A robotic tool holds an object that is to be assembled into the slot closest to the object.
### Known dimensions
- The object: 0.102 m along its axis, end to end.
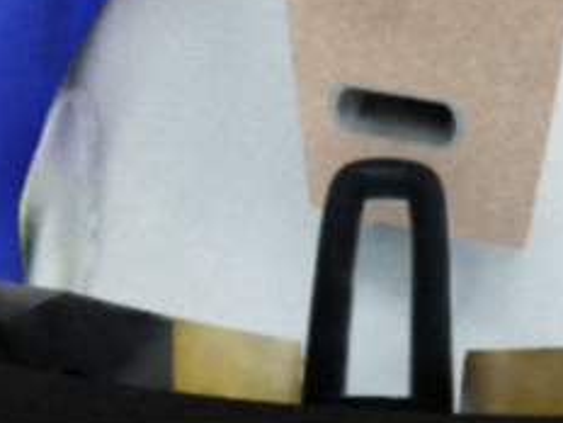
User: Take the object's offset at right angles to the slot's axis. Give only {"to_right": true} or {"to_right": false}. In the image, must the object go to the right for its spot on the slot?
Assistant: {"to_right": false}
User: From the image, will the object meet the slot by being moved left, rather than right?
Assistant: Yes
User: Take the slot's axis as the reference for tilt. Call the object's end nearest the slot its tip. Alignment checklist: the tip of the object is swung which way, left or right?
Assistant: left
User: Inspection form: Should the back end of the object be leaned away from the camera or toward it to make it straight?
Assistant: The back end should be leaned 6° toward the camera.
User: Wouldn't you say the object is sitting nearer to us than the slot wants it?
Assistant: Yes
